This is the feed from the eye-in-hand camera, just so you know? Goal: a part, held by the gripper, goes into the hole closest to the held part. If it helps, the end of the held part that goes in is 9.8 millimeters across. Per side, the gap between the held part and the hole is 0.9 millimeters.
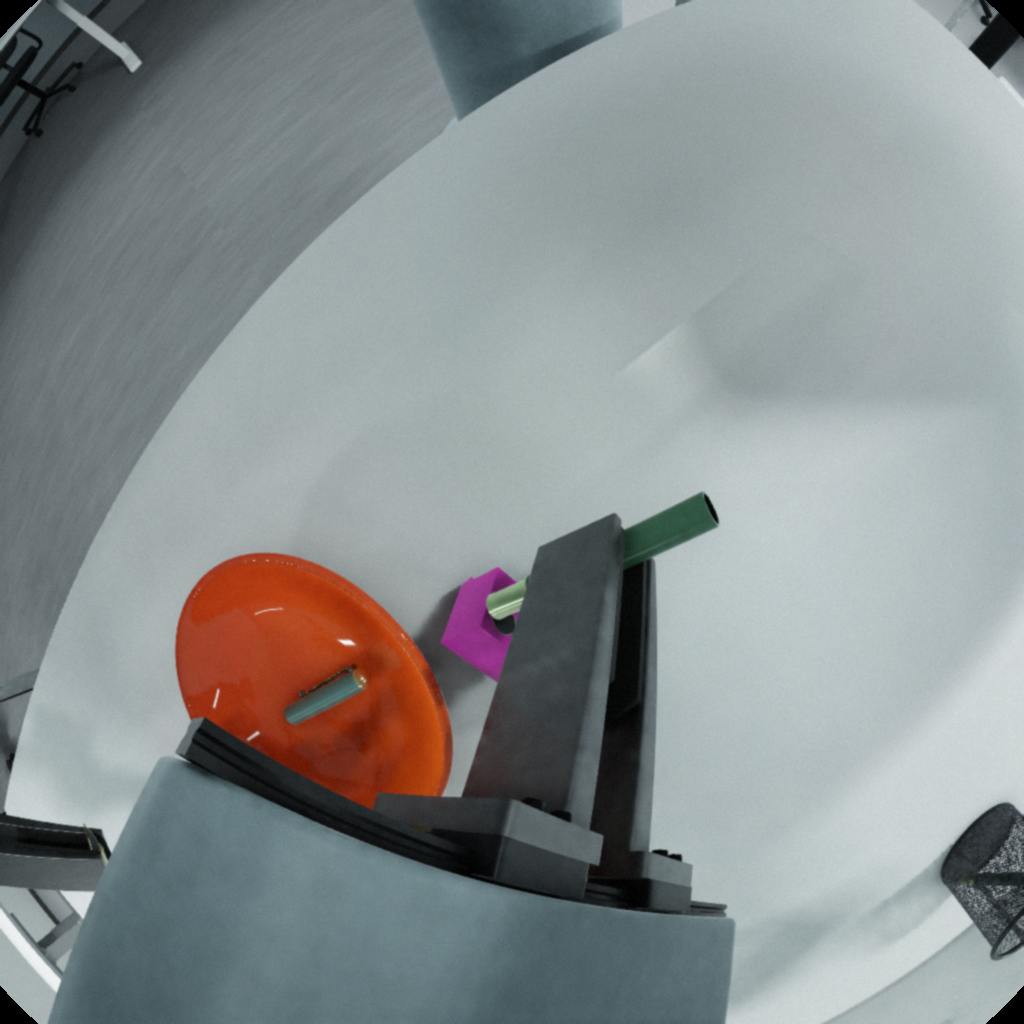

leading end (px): (494, 607)
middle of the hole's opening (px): (504, 619)
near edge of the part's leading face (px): (486, 610)
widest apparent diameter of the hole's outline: 31 px
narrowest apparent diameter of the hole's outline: 20 px
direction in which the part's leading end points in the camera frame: [-0.75, 0.42, 0.51]
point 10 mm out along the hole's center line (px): (523, 611)
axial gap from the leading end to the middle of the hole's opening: 5.4 mm
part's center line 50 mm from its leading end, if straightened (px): (608, 555)
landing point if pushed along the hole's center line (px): (484, 611)
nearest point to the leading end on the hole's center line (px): (514, 615)

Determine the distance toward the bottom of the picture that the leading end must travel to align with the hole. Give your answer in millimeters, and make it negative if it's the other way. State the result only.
5.7

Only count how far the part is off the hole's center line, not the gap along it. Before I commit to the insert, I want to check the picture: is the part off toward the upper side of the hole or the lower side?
It's off toward the upper side in the picture.

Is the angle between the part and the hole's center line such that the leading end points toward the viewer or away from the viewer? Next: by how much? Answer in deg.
toward, 4°

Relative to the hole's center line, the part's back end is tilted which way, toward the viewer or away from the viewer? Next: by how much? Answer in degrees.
away, 4°

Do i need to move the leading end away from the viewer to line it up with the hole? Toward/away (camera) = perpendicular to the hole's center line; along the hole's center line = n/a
yes
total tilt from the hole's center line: 4°
